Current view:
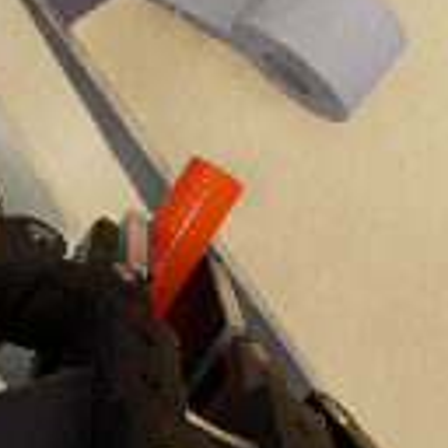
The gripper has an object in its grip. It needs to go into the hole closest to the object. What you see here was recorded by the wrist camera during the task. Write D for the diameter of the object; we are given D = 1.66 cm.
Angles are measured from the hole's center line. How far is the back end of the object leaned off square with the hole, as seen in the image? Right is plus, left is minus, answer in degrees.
9°
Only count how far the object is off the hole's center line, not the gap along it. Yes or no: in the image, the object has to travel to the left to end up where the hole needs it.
Yes
